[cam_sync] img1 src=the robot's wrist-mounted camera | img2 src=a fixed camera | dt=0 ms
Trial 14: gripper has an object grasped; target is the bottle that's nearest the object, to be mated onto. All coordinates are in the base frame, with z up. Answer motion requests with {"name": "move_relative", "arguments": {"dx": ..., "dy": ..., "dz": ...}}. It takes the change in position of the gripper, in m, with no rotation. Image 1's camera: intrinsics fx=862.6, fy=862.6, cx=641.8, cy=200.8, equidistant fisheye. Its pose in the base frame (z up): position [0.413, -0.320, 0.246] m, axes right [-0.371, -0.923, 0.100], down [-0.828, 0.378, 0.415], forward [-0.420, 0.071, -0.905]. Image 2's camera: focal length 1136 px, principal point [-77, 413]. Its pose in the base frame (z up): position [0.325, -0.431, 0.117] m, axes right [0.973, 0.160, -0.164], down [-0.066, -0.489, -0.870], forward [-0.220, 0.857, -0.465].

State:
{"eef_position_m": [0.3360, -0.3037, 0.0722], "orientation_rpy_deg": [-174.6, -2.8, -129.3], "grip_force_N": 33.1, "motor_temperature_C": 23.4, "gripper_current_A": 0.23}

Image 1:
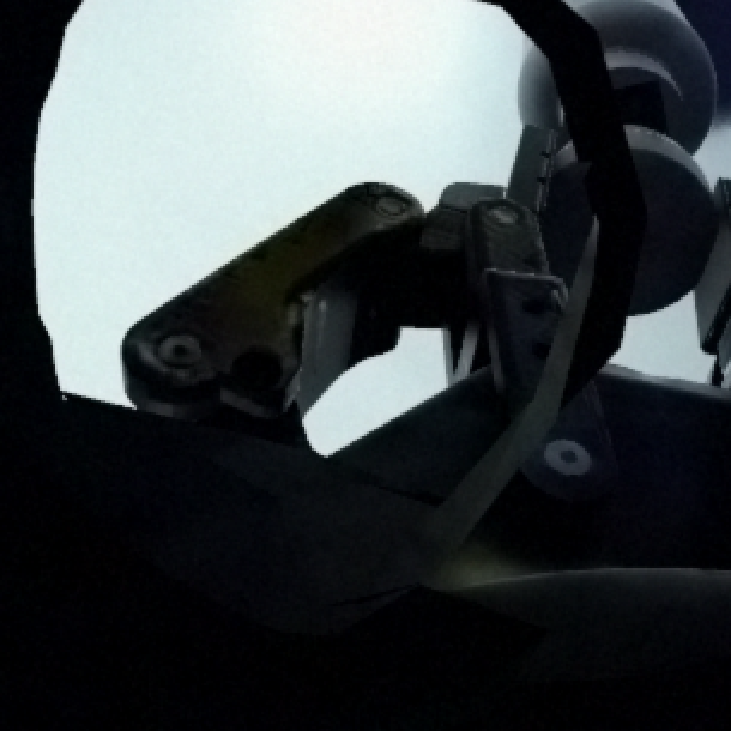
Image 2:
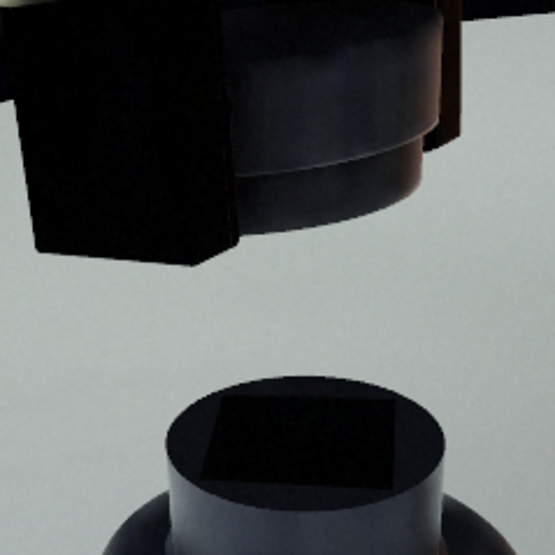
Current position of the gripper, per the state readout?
[0.3360, -0.3037, 0.0722]
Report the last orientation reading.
[-174.6, -2.8, -129.3]
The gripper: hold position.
{"name": "move_relative", "arguments": {"dx": 0.0000, "dy": 0.0000, "dz": 0.0000}}
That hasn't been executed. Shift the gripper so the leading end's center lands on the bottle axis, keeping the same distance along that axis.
{"name": "move_relative", "arguments": {"dx": 0.0048, "dy": -0.0055, "dz": 0.0000}}
